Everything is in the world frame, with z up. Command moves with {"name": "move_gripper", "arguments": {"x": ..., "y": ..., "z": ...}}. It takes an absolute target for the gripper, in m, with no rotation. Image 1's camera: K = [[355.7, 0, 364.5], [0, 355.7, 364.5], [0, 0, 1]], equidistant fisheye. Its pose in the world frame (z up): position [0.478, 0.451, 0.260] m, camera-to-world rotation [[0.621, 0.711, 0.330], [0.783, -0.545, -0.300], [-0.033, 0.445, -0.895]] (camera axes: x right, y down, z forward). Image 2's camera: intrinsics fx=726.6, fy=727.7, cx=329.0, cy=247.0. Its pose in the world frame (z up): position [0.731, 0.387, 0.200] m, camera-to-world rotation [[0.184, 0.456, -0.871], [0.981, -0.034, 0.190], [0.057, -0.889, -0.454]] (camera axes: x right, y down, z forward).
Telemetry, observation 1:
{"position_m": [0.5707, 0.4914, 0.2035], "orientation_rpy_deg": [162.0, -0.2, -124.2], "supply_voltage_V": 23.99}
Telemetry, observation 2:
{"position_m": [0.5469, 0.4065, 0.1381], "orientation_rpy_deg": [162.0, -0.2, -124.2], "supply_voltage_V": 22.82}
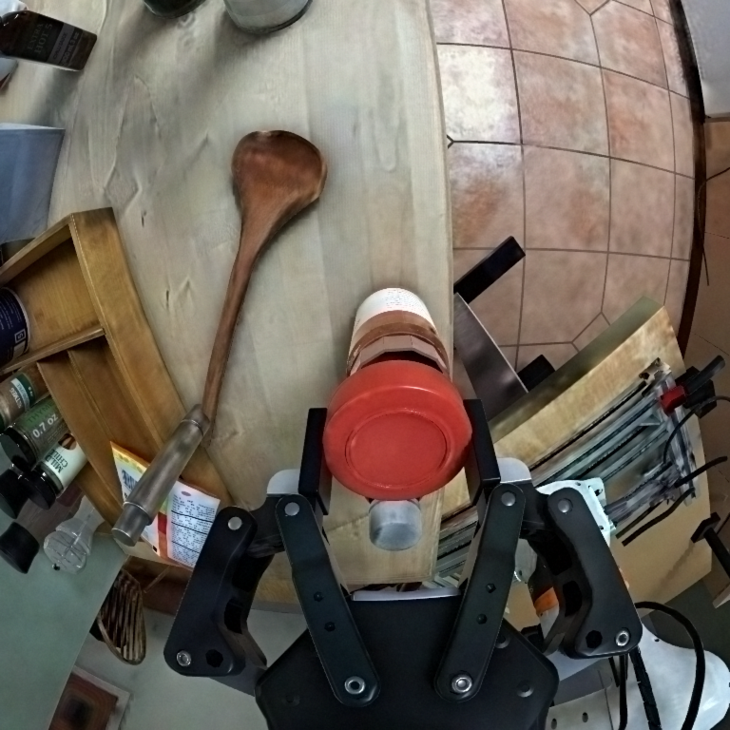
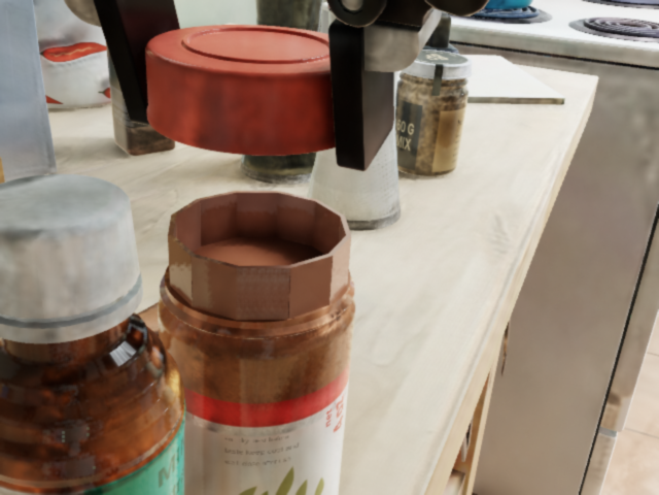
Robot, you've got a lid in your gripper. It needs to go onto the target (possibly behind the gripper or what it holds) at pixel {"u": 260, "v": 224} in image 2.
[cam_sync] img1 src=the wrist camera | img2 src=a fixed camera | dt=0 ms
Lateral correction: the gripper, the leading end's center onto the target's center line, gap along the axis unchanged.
{"name": "move_gripper", "arguments": {"x": 0.5523, "y": 0.4070, "z": 0.1381}}

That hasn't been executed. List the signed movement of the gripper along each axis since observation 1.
[-0.0238, -0.0849, -0.0654]
